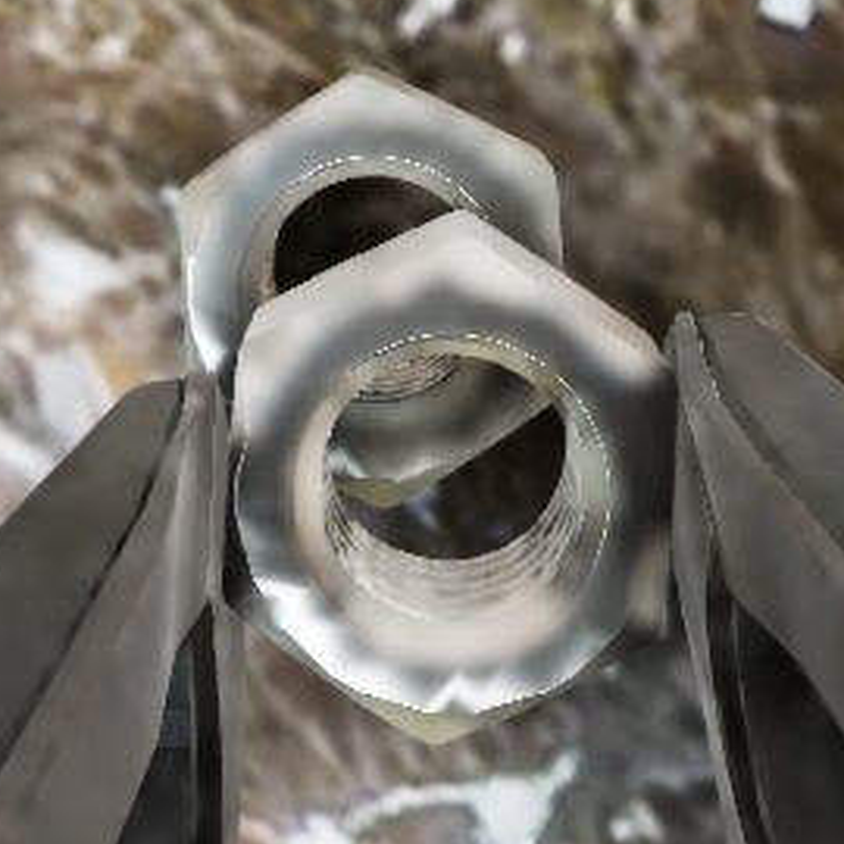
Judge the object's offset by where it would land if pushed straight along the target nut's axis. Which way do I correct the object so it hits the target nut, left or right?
left

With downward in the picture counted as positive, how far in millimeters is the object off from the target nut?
+7.7 mm

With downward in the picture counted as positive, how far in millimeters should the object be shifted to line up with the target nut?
-7.7 mm

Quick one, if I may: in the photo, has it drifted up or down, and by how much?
Down, 7.7 mm
